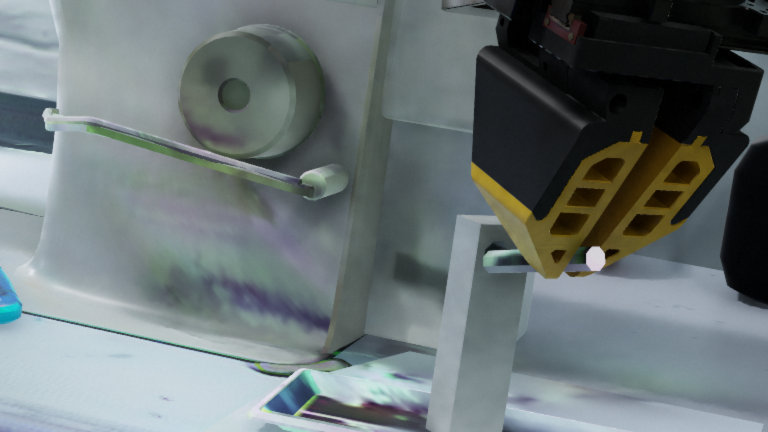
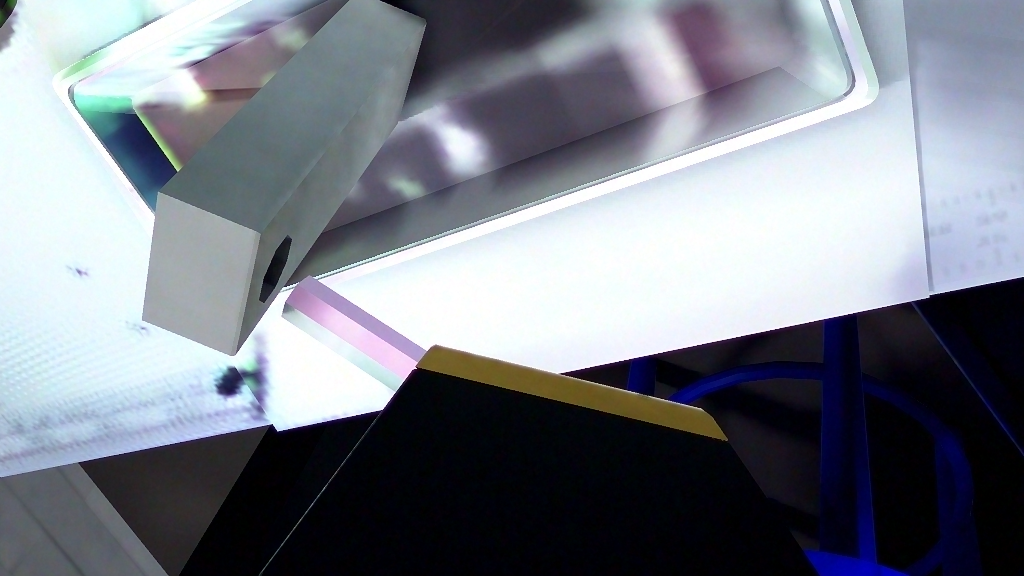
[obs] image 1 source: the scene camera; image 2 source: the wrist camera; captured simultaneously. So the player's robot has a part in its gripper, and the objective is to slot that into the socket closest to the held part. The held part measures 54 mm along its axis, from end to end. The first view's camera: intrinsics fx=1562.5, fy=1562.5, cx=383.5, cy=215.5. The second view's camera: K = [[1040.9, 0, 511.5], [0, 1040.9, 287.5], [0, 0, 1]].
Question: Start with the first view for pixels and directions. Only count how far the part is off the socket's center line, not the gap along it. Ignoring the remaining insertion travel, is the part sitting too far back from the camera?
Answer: No.

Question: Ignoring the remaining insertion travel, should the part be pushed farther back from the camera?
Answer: Yes.

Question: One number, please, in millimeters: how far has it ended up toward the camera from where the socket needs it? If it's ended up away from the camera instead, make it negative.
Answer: +4.0 mm

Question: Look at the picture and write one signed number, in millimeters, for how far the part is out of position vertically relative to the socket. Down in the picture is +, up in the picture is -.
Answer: +2.4 mm

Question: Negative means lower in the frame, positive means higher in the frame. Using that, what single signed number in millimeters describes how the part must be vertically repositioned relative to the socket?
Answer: +2.4 mm

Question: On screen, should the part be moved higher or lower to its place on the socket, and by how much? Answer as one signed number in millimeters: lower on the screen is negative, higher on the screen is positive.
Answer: +2.4 mm

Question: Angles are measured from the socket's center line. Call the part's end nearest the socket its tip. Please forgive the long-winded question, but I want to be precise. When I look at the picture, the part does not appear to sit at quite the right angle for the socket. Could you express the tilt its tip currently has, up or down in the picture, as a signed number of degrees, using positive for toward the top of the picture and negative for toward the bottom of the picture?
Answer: -13.8°

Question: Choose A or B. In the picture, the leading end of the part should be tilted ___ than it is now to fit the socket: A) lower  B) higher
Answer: B

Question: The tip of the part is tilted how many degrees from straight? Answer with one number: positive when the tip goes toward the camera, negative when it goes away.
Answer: -5.3°

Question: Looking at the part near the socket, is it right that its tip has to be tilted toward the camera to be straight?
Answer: Yes

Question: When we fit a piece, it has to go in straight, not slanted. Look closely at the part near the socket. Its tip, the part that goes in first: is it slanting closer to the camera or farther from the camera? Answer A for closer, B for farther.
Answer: B
